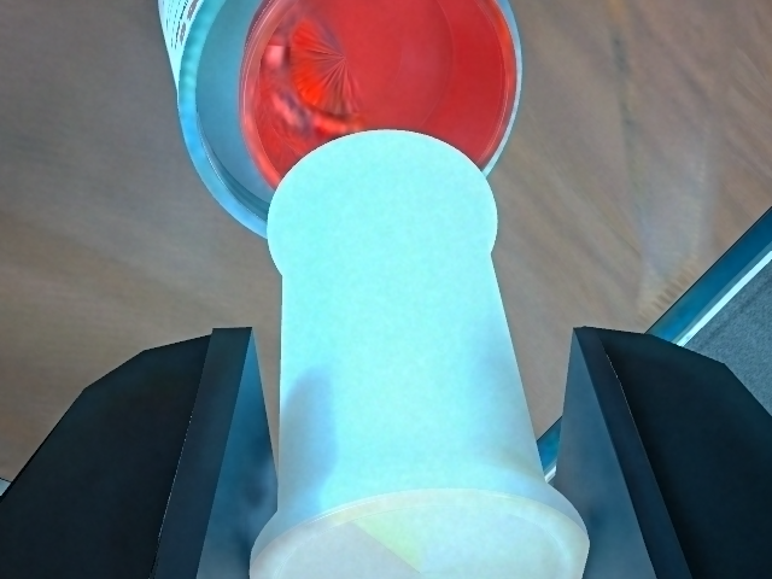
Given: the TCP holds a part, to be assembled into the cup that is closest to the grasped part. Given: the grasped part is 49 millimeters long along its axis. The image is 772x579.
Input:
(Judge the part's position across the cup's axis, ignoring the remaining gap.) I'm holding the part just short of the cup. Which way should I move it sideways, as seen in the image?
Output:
Right.

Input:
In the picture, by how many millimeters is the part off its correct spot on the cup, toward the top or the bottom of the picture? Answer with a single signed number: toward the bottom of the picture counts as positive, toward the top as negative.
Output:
+4 mm

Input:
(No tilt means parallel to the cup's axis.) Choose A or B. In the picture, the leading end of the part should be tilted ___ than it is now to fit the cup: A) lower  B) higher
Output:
A

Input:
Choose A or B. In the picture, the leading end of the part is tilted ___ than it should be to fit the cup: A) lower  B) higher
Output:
B

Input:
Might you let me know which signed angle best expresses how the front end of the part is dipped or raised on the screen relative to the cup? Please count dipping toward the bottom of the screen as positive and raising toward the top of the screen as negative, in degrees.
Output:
-11.0°

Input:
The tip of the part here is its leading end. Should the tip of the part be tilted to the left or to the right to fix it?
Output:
The tip should be tilted to the left.

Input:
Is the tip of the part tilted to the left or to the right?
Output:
The tip is tilted to the right.
